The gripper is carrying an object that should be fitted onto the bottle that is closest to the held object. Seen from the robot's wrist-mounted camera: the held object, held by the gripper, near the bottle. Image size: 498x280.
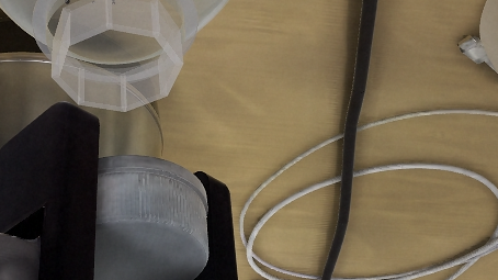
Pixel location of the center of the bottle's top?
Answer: [117, 70]

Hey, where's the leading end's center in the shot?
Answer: [125, 203]

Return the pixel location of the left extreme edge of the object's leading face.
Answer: [43, 206]

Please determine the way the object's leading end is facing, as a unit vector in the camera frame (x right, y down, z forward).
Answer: [-0.05, -0.77, 0.63]

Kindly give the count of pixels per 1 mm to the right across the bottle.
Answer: 5.7

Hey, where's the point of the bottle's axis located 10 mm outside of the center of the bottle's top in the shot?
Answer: [118, 114]

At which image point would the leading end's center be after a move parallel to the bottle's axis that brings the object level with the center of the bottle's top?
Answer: [122, 119]

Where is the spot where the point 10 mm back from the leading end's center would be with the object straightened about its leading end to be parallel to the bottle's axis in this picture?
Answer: [127, 253]

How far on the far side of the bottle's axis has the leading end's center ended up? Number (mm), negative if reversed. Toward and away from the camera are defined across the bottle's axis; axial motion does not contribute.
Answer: +14

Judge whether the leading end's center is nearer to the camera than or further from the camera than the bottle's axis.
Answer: further

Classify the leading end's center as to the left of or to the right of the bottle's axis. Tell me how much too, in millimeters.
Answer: 1 mm right
